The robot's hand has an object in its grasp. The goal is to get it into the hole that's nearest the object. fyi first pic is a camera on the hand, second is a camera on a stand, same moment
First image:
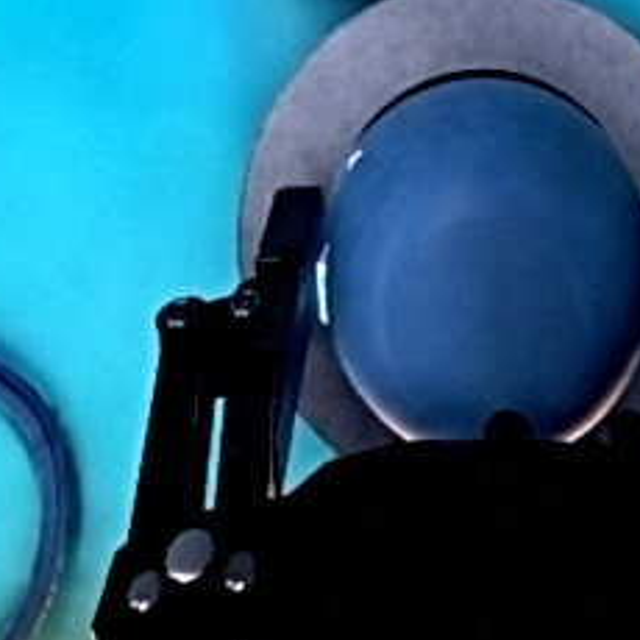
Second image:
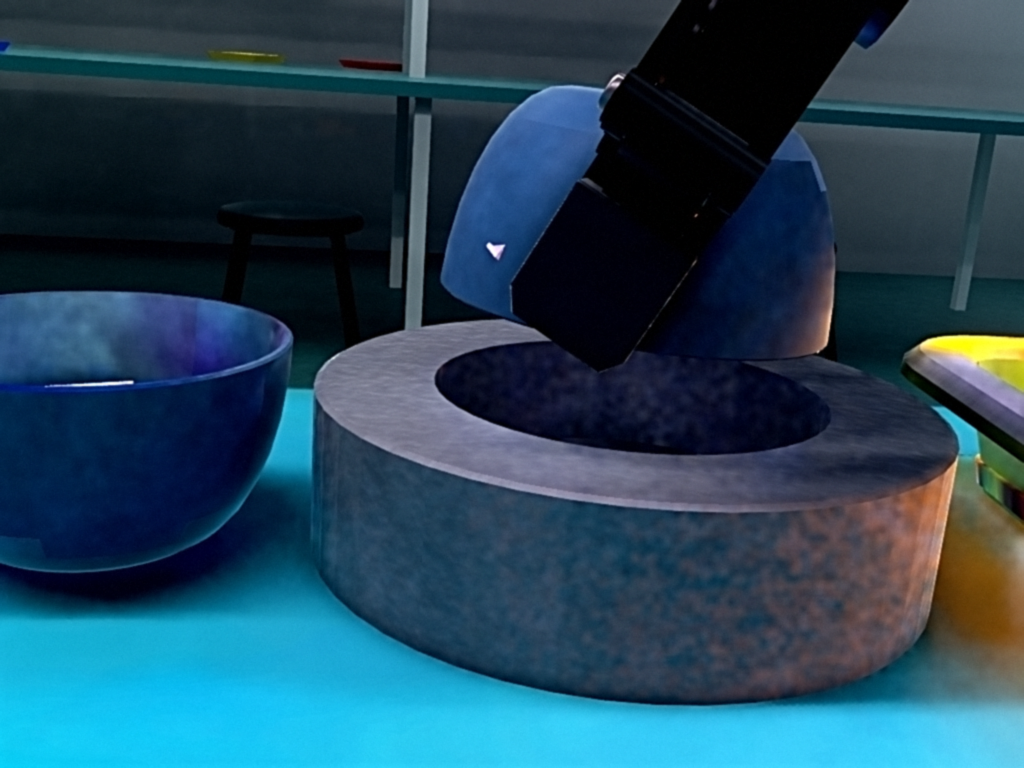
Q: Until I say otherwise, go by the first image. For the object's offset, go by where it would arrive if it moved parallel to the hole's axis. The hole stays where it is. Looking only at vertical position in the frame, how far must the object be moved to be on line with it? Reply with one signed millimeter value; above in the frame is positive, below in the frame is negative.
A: -1 mm
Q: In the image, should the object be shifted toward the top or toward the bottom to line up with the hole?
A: Toward the bottom
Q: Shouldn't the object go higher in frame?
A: No
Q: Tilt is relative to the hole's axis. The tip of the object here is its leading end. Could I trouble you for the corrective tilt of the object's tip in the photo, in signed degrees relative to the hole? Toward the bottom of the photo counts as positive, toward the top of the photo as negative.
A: +4°
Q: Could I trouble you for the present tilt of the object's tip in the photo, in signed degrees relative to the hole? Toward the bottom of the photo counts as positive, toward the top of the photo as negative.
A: -4°
